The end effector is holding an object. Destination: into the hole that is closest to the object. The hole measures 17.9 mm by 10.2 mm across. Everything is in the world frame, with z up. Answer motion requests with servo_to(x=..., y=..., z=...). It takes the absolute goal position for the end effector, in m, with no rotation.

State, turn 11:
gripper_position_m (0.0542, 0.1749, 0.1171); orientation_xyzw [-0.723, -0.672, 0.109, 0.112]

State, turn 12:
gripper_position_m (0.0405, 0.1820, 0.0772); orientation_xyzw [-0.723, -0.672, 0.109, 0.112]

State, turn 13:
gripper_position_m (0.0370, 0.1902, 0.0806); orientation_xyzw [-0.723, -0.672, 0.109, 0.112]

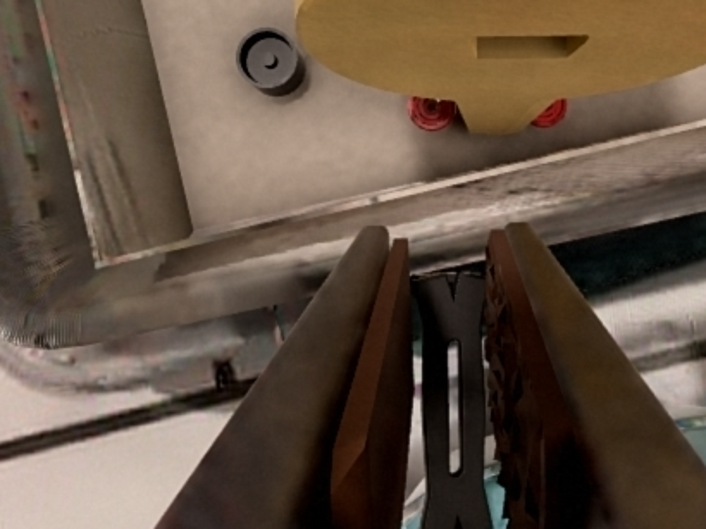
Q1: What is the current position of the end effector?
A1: (0.0370, 0.1902, 0.0806)

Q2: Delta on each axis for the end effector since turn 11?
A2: (-0.0172, 0.0153, -0.0365)

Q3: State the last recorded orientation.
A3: [-0.723, -0.672, 0.109, 0.112]
